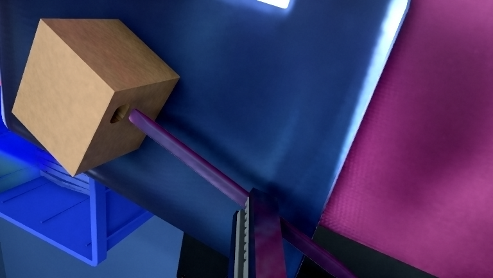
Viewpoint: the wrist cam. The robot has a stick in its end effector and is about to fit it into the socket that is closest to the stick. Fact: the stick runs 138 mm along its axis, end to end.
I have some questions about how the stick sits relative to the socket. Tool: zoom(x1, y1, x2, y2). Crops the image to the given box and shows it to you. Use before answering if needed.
zoom(90, 70, 190, 170)
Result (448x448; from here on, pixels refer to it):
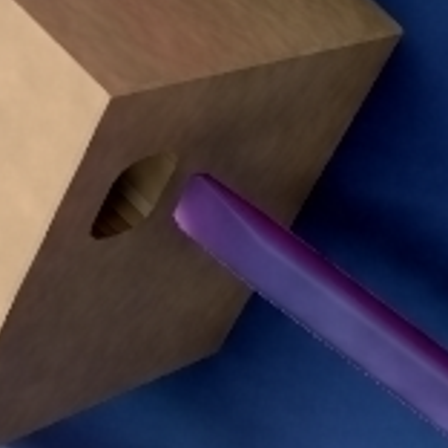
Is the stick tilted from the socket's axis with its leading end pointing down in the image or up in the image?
down
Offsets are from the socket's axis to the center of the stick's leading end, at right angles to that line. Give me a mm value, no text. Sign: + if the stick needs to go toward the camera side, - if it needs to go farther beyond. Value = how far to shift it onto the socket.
-2.2
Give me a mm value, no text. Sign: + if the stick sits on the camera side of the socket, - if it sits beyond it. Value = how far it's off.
2.2
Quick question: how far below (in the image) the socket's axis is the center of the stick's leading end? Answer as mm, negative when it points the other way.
-3.9
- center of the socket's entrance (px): (134, 195)
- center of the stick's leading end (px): (184, 193)
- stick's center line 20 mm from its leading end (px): (331, 305)
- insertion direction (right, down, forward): [-0.72, -0.68, 0.15]
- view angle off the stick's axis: 68°
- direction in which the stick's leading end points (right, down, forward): [-0.80, -0.59, 0.10]
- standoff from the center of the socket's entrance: 4.7 mm
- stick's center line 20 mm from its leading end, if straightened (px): (313, 322)
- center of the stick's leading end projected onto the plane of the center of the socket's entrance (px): (154, 164)
